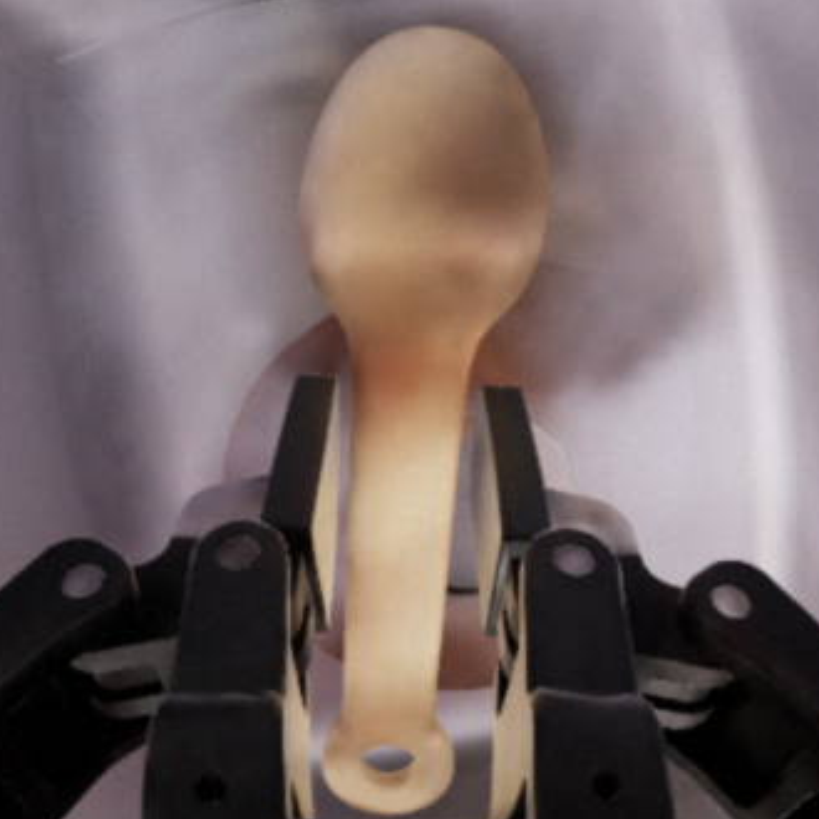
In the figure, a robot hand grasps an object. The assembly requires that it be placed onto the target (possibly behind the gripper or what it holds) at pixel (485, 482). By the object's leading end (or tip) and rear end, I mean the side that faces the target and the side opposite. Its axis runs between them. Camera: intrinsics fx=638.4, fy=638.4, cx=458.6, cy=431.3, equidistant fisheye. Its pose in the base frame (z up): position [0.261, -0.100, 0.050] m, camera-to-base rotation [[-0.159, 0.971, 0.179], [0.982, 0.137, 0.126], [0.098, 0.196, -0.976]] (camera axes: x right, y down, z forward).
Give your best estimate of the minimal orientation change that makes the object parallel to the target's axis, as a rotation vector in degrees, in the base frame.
[0, 0, 0]

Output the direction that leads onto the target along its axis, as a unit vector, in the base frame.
[0.00, 0.00, -1.00]

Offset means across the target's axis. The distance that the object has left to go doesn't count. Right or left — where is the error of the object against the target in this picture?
Left

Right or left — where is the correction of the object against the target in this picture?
Right

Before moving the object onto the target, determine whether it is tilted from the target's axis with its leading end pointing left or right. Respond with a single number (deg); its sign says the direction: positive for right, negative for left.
0

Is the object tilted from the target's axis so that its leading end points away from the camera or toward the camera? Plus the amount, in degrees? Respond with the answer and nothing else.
0°

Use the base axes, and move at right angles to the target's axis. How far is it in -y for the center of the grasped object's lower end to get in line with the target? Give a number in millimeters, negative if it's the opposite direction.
-18.4

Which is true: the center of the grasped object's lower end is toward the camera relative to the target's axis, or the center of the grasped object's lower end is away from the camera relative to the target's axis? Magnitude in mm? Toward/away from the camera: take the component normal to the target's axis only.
Toward, 10.1 mm

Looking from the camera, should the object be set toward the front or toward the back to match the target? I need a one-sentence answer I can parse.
It should be set toward the back.
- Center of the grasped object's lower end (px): (391, 457)
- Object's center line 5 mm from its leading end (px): (391, 463)
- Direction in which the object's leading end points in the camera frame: [-0.10, -0.19, 0.98]
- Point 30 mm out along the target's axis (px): (513, 537)
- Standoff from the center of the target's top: 2.3 mm
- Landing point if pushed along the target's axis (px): (391, 454)
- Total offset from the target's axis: 18.7 mm
